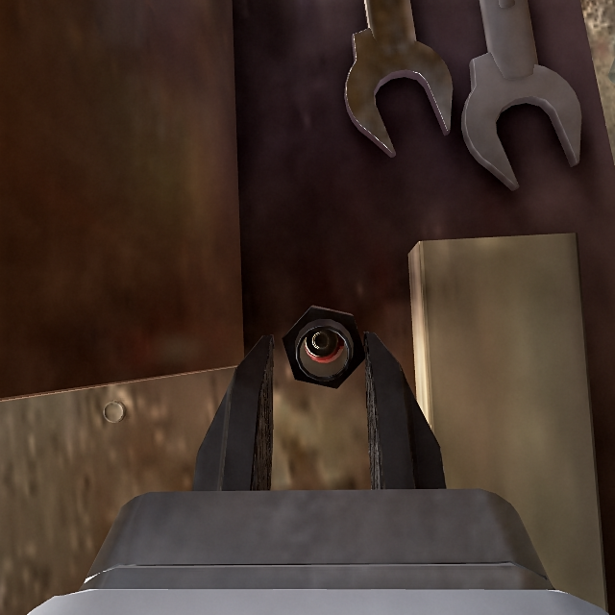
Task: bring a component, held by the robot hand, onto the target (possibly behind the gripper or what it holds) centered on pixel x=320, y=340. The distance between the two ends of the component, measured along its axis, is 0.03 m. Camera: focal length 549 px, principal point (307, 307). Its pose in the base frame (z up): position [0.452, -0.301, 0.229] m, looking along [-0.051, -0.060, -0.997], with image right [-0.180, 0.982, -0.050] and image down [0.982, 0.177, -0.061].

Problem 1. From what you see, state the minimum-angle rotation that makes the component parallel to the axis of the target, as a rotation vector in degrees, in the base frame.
[2, -5, 0]
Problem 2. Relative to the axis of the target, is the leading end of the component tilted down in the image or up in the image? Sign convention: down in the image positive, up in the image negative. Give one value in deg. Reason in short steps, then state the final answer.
Leading end at (324, 342)
30 mm back along its center line: (323, 353)
If it were straight, that would be at (322, 343)
The difference has a component of 10.3 px down in the image
At about 3.84 px/mm, that's 10.3 / 3.84 = 2.7 mm
Its tail end leans asin(2.7 / 30) = 5° that way, so its leading end points up in the image
So: -5
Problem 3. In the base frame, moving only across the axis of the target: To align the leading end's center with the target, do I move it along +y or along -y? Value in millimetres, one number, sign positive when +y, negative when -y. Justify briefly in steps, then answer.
Move right ≈ -1.2 mm, along [-0.18, 0.98, 0.00]
Move down in the image ≈ -0.7 mm, along [0.98, 0.18, 0.00]
y: -1.2 × 0.98 + -0.7 × 0.18 = -1.3 mm
So: -1.3
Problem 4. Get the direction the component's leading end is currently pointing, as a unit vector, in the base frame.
[-0.09, -0.03, -1.00]
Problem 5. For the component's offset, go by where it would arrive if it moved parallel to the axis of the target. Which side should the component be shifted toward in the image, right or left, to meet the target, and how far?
Left, 1.2 mm
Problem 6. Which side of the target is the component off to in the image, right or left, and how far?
Right, 1.2 mm
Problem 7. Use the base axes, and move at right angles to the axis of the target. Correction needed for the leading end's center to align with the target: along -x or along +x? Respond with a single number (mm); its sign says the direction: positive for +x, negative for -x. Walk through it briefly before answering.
Move right ≈ -1.2 mm, along [-0.18, 0.98, 0.00]
Move down in the image ≈ -0.7 mm, along [0.98, 0.18, 0.00]
x: -1.2 × -0.18 + -0.7 × 0.98 = -0.5 mm
So: -0.5
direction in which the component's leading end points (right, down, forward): [0.04, -0.03, 1.00]
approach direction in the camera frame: [0.05, 0.06, 1.00]
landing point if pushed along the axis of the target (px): (324, 342)
